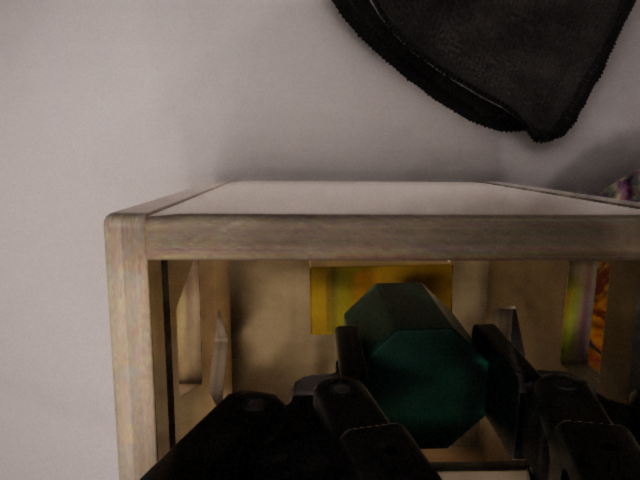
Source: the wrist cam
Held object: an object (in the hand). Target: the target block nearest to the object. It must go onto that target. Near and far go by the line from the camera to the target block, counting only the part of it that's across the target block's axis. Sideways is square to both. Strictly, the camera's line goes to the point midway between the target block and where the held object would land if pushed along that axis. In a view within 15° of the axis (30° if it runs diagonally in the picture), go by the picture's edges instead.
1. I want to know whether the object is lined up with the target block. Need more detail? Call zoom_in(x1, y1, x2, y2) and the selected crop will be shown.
zoom_in(180, 150, 480, 450)
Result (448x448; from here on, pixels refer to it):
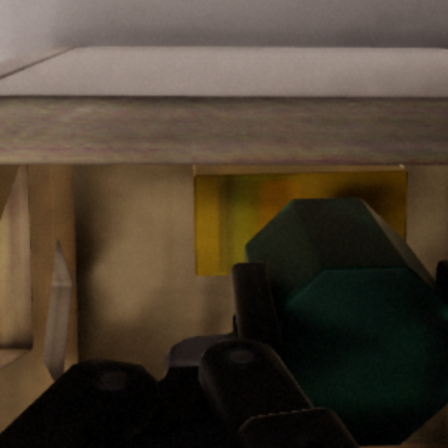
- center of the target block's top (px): (301, 224)
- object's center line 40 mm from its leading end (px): (359, 359)
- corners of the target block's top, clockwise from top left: (193, 174), (409, 170), (406, 272), (195, 277)
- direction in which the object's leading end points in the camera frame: [-0.03, -0.24, 0.97]
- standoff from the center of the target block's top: 34.7 mm
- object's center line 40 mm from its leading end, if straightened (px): (360, 343)
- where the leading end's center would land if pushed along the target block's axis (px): (302, 231)
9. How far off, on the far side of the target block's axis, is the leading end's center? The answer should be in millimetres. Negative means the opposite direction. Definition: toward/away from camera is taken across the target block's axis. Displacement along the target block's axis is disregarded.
2.0
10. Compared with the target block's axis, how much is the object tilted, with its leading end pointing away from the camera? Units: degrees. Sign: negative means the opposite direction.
-4
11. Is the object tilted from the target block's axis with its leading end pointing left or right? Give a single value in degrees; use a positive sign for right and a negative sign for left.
2
